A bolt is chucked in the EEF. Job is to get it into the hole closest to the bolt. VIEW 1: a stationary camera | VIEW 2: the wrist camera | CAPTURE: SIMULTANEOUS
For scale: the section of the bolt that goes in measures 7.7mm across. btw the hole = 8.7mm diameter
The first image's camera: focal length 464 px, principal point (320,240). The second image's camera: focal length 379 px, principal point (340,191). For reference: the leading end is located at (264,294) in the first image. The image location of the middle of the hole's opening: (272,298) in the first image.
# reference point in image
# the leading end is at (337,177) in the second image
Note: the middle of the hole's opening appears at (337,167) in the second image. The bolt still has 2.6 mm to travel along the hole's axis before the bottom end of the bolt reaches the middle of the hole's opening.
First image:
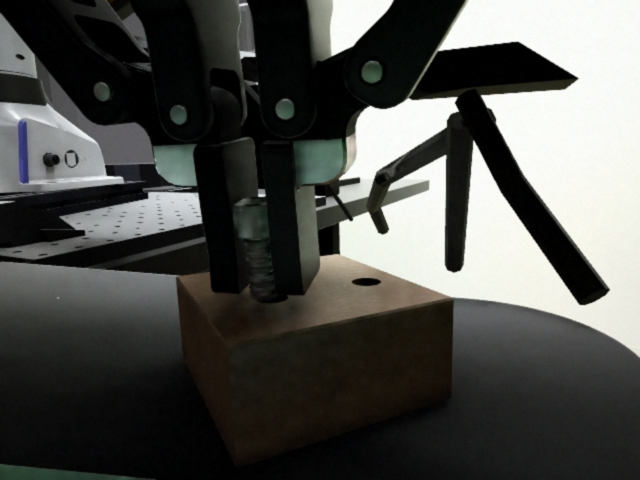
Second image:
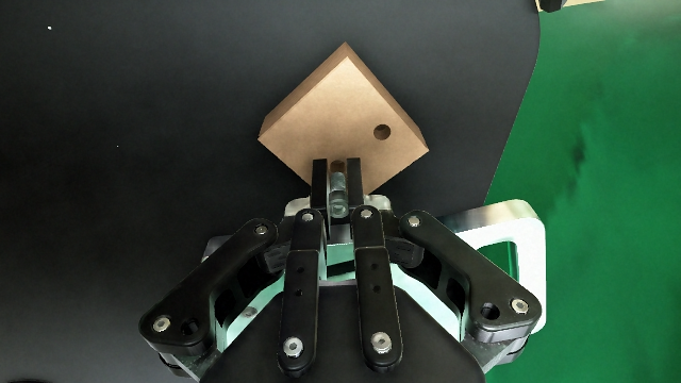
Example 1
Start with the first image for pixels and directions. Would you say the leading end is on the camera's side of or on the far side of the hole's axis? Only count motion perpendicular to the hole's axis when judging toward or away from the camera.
Camera's side
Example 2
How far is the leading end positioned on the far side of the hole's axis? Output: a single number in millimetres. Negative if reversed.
-5
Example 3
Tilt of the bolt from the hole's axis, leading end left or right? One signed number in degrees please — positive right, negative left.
+2
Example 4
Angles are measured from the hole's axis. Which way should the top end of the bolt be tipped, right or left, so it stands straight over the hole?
It should be tipped right.
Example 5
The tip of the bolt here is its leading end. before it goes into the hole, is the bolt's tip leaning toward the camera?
no
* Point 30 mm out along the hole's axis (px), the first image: (266,187)
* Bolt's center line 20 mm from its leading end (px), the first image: (257,220)
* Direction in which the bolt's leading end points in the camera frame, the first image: [0.06, 0.95, 0.29]
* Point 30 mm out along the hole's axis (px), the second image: (338,200)
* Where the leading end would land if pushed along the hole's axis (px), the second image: (337,175)
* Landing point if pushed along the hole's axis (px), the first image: (265,303)
